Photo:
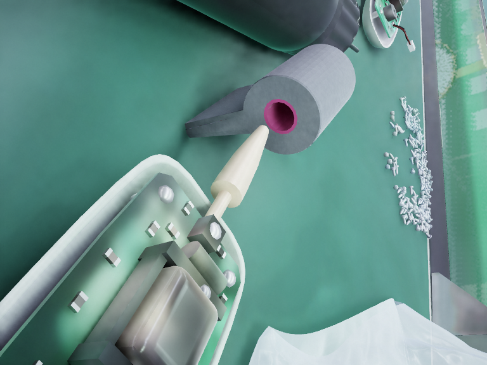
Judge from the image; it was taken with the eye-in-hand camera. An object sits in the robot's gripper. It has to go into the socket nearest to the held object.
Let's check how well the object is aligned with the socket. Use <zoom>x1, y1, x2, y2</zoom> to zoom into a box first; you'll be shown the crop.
<zoom>190, 100, 310, 220</zoom>
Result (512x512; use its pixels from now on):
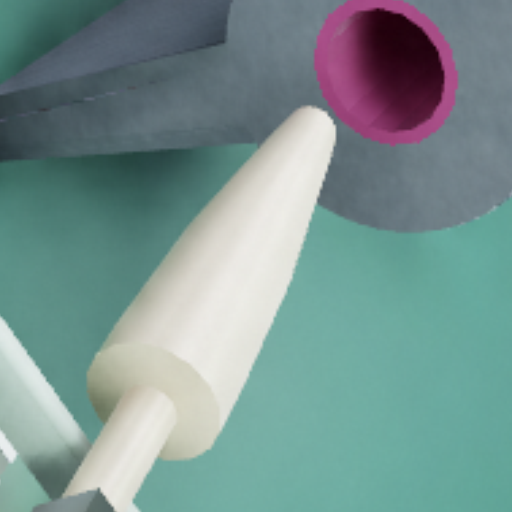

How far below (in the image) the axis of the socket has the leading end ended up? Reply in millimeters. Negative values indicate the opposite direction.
-0.1

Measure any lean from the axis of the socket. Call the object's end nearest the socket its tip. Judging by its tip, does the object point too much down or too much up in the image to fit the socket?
up

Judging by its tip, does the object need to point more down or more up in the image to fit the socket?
down

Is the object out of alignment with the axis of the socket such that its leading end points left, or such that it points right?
left

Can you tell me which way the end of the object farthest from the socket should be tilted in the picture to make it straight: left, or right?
Left

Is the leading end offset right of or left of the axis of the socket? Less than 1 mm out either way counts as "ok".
ok

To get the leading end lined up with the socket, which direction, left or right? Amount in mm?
0.4 mm right
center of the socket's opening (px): (384, 71)
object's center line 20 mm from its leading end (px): (187, 344)
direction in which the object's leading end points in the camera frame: [0.32, -0.59, 0.74]
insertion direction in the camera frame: [0.43, -0.45, 0.78]
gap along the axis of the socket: 9.5 mm
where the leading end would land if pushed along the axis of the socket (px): (377, 68)
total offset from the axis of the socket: 0.4 mm
